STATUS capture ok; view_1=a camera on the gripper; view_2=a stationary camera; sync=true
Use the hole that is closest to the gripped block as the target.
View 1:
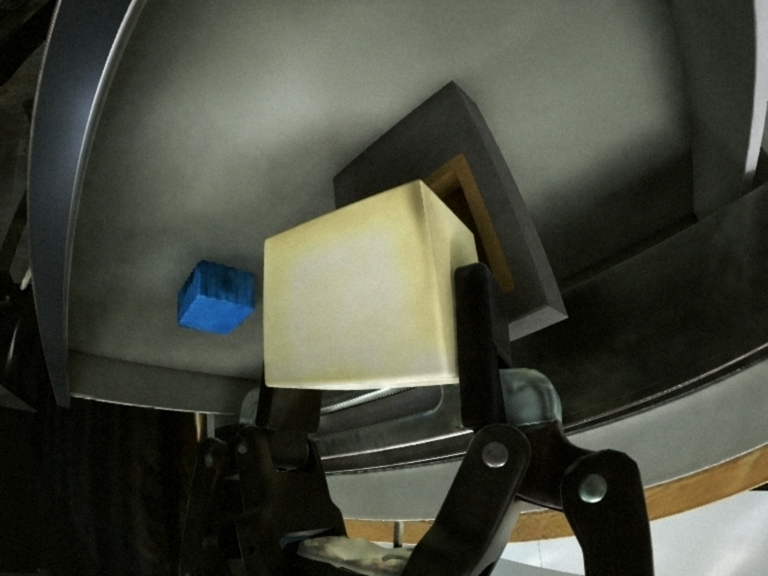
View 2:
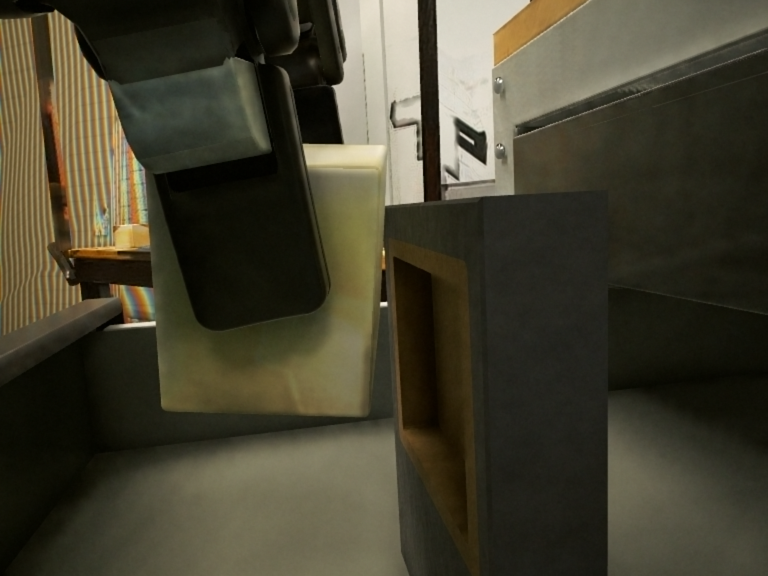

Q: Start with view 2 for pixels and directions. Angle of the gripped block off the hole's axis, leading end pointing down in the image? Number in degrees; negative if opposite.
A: 8

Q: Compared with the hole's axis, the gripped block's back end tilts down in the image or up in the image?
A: Up

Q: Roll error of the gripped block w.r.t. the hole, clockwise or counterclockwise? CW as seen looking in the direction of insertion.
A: Clockwise

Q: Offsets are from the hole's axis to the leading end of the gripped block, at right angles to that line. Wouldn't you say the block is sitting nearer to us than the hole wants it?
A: Yes

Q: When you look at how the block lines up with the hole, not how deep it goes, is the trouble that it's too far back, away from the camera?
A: No

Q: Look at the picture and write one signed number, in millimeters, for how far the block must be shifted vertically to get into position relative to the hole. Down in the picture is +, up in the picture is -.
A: +25.6 mm

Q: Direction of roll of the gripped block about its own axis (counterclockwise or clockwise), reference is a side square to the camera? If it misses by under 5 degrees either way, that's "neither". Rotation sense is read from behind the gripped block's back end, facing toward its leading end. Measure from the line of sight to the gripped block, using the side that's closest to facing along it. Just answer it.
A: Clockwise

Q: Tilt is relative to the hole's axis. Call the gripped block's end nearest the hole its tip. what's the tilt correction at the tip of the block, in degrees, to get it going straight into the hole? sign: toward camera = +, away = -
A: -10°
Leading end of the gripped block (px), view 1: (407, 317)
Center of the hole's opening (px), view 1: (412, 256)
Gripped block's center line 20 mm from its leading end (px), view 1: (375, 307)
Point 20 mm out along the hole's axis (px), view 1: (373, 239)
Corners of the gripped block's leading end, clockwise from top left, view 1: (339, 270), (476, 232), (496, 379), (345, 393)
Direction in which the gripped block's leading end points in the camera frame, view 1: [0.52, 0.21, 0.83]
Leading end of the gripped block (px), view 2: (380, 260)
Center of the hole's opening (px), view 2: (423, 373)
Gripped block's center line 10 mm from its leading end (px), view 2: (334, 258)
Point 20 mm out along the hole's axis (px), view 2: (335, 382)
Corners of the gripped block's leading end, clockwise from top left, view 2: (387, 145), (379, 317), (369, 420), (381, 161)
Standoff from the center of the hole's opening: 8.6 mm
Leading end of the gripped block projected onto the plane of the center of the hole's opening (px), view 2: (418, 257)
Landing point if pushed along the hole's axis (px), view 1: (424, 322)
